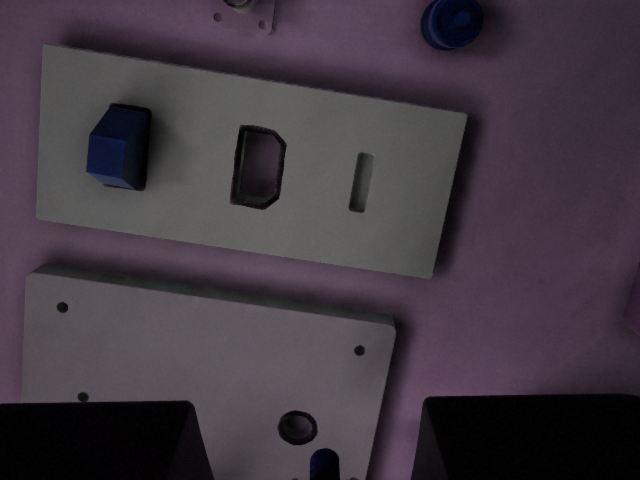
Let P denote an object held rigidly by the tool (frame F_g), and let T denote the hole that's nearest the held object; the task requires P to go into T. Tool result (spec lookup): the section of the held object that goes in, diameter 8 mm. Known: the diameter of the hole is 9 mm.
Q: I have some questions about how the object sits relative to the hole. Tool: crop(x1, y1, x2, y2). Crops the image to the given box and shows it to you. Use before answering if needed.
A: crop(260, 330, 410, 480)
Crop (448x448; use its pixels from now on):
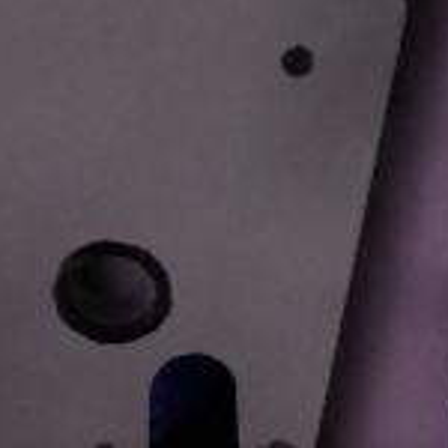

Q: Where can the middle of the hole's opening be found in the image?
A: [112, 293]

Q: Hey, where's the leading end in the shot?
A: [193, 388]

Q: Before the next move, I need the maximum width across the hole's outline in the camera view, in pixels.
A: 86

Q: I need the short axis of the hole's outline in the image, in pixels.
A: 75

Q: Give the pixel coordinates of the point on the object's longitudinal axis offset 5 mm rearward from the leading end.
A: [193, 421]

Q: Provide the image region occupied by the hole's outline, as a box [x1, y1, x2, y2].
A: [69, 255, 155, 330]

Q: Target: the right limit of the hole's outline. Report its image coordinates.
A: [155, 293]

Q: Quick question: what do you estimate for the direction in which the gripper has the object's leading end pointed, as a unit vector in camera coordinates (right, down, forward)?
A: [0.01, -0.27, 0.96]

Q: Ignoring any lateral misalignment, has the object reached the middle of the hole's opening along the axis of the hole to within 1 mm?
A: no

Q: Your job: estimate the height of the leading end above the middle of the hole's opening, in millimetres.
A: 24.5

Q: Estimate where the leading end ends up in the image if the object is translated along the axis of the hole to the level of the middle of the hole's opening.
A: [189, 246]

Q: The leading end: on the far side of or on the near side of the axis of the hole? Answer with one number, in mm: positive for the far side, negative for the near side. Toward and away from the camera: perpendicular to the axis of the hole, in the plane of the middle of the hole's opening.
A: -5.7

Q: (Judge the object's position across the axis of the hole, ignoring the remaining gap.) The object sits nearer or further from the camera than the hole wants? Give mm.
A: Nearer, 5.7 mm.

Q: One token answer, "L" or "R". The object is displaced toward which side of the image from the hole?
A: R
